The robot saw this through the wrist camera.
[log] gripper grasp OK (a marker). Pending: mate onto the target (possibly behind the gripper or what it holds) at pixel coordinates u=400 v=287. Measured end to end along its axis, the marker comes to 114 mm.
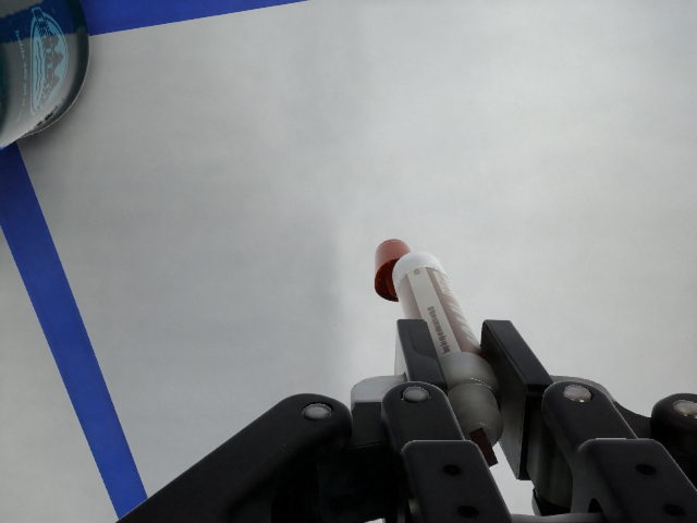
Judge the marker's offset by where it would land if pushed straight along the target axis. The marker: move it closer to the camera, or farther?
Farther
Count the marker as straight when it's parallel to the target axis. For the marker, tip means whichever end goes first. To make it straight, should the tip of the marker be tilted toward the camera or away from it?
The tip should be tilted 7° toward the camera.
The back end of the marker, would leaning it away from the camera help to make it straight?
Yes
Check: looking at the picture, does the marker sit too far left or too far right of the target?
Too far right
